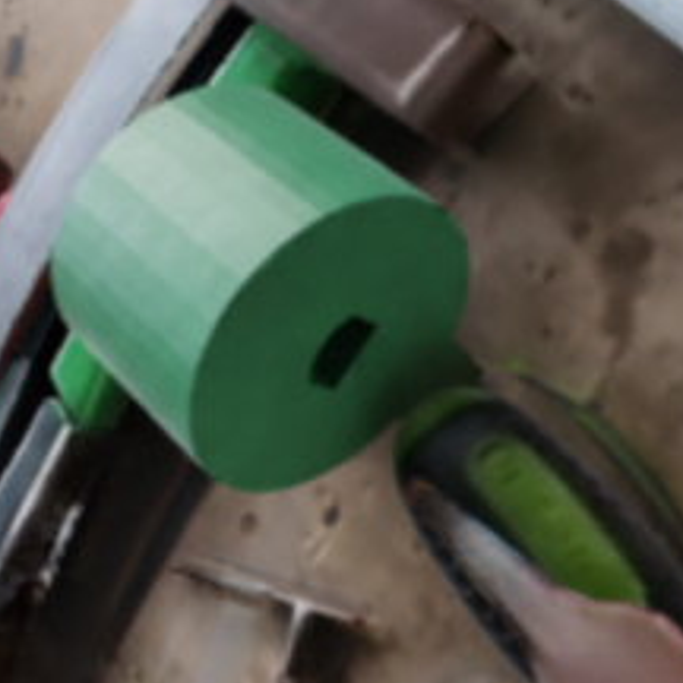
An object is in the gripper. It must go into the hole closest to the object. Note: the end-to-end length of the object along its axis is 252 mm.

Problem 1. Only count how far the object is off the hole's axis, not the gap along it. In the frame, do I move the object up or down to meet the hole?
up

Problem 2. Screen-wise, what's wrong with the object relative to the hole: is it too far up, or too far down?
It's too far down on the screen.

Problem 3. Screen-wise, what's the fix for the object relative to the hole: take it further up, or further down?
Take it further up on the screen.

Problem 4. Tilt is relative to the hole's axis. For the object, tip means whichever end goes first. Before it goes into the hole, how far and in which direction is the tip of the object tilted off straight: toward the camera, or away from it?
8° away from the camera

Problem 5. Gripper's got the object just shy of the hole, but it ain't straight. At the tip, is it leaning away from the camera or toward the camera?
Away
